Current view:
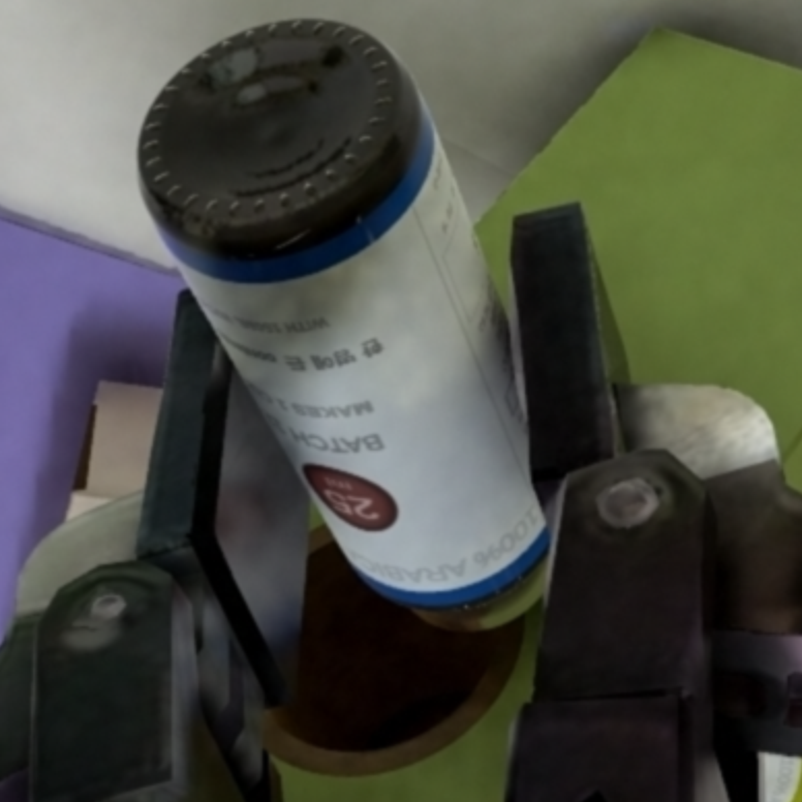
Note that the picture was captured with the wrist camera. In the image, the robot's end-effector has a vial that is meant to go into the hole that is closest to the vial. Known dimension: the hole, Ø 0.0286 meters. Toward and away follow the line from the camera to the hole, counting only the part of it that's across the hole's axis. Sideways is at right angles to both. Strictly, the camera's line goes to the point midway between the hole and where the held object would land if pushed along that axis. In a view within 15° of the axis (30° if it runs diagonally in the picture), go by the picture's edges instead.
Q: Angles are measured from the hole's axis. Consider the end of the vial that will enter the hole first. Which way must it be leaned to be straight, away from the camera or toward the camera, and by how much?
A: Toward the camera, 4°

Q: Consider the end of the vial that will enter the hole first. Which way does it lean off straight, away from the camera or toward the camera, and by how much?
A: Away from the camera, 4°

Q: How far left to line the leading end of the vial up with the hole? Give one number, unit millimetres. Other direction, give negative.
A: 13.7

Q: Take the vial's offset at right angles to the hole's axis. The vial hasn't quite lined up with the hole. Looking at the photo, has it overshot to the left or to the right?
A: It has overshot to the right.

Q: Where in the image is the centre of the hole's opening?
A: [373, 633]

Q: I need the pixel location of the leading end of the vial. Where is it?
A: [476, 554]

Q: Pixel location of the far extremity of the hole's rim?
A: [333, 540]

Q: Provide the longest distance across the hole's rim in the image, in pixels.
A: 261

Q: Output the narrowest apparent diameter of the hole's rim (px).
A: 211

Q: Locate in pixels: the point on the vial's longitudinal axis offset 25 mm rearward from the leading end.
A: [415, 426]

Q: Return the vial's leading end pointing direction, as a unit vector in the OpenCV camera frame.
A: [0.25, 0.63, 0.74]

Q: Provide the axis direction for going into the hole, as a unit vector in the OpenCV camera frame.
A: [0.24, 0.68, 0.69]

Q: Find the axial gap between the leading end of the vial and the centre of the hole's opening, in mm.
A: 8.5

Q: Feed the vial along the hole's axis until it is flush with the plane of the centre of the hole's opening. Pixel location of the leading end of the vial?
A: [494, 597]
